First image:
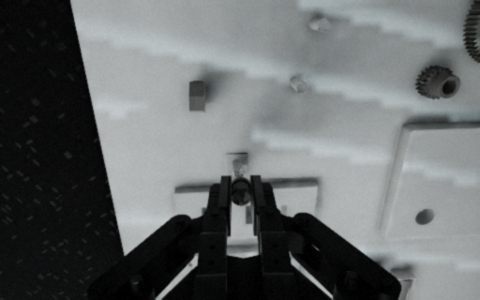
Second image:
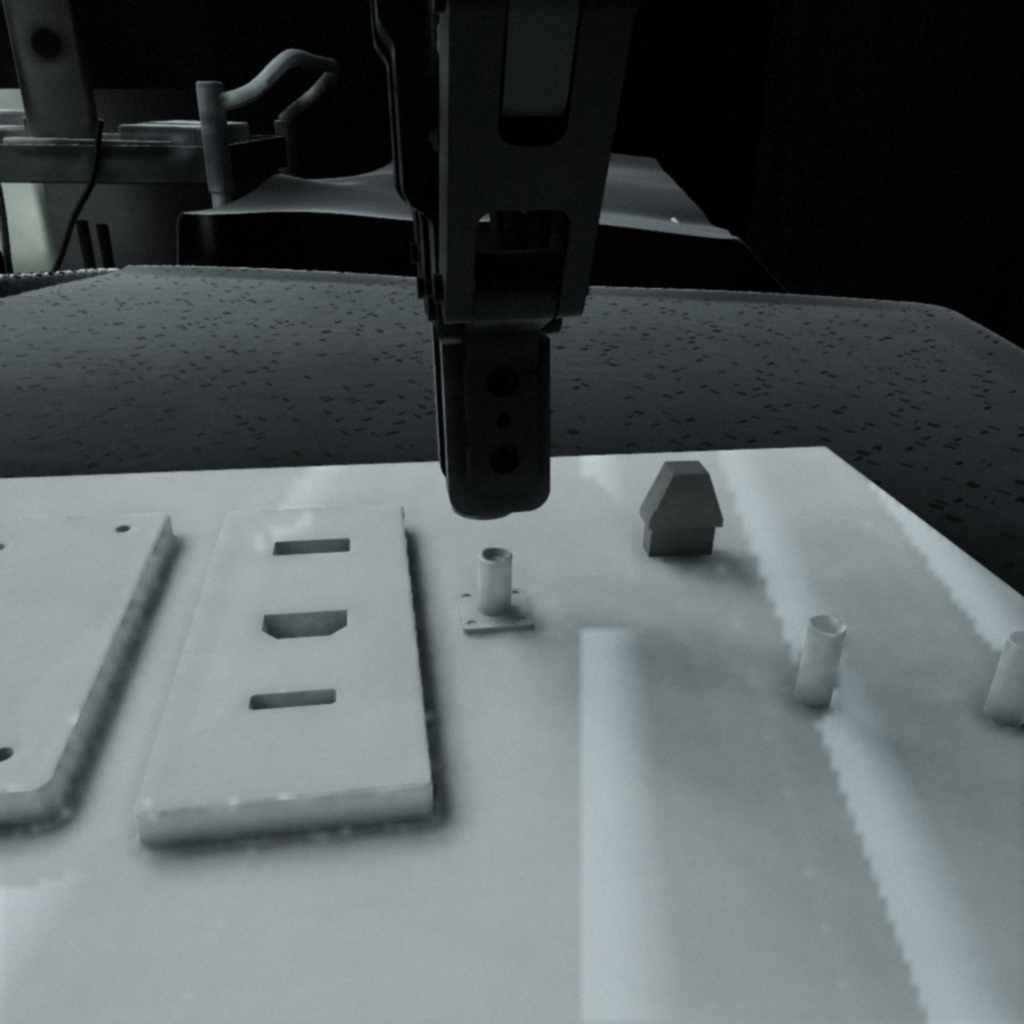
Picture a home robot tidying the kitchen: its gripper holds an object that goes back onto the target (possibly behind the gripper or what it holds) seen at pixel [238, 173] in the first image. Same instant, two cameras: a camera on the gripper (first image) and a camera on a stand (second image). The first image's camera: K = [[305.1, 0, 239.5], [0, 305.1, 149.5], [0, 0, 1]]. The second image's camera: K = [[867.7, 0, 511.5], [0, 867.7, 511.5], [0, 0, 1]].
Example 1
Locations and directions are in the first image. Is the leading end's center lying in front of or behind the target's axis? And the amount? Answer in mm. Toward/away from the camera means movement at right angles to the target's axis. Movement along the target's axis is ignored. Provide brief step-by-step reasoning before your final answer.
The first image: leading end at (240, 185), target at (238, 173)
The second image: leading end at (483, 508), target at (495, 554)
Let g be the gap along the axis, d the offset away from the first image's camera, and s the offset to the right in the first image
s ≈ 0.3 mm
In the first image it looks 8.9 mm out along the axis: 0.49 g + 0.87 d = 8.9
In the second image it looks 10.5 mm out along the axis: 0.88 g - 0.13 d - 0.46 s = 10.5
Solving: g = 12.6 mm, d = 3.2 mm
Answer: behind, 3.2 mm
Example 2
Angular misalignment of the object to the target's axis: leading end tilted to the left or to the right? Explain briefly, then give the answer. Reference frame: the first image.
Leading end at (240, 185)
20 mm back along its center line: (241, 202)
If it were straight, that would be at (243, 201)
The difference has a component of 2.2 px to the left
At about 1.54 px/mm, that's 2.2 / 1.54 = 1.4 mm
Its tail end leans asin(1.4 / 20) = 4° that way, so its leading end points to the right
Answer: right
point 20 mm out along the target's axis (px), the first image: (240, 187)
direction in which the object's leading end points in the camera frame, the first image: [-0.01, -0.42, 0.91]
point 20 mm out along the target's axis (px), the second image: (496, 477)
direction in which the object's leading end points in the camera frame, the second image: [-0.01, 0.93, 0.37]
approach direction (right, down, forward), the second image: [-0.02, 0.90, 0.43]
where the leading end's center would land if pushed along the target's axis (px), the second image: (482, 556)
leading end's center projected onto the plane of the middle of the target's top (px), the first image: (239, 176)
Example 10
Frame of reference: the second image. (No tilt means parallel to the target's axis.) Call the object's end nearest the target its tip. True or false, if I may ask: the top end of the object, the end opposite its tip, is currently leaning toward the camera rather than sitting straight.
False
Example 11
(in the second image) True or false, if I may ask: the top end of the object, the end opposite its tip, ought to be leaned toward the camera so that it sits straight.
True
